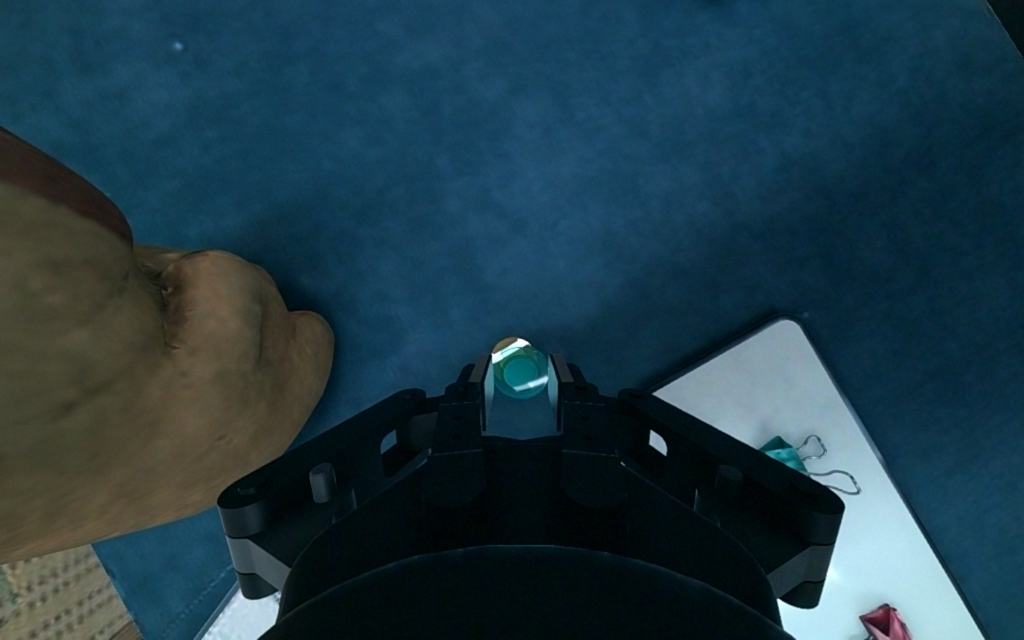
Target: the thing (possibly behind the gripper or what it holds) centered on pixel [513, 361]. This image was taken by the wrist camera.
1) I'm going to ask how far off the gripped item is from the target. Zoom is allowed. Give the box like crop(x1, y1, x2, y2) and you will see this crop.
crop(460, 300, 580, 420)
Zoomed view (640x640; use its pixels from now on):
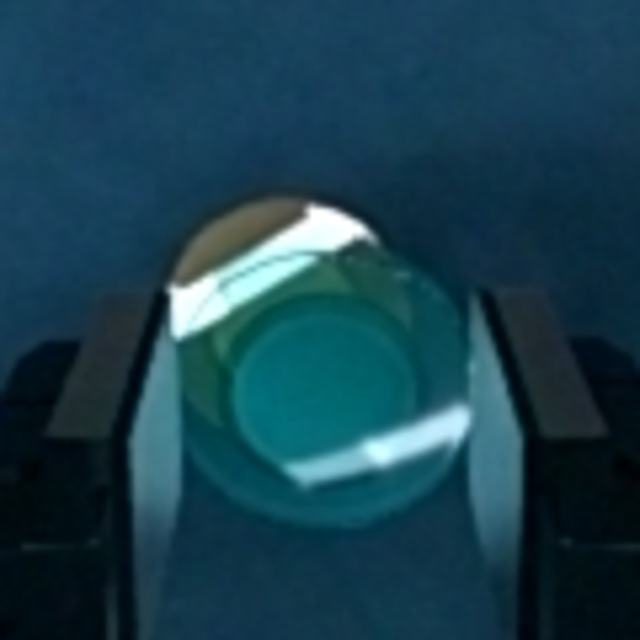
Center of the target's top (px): [285, 325]
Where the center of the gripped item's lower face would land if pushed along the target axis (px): [323, 324]
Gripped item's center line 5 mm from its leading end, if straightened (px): [323, 379]

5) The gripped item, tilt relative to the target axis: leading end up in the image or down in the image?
Up

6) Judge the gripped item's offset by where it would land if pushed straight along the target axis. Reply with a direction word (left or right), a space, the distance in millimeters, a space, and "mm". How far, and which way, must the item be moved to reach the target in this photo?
left 4 mm

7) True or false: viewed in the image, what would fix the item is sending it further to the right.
False
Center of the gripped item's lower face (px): [323, 370]
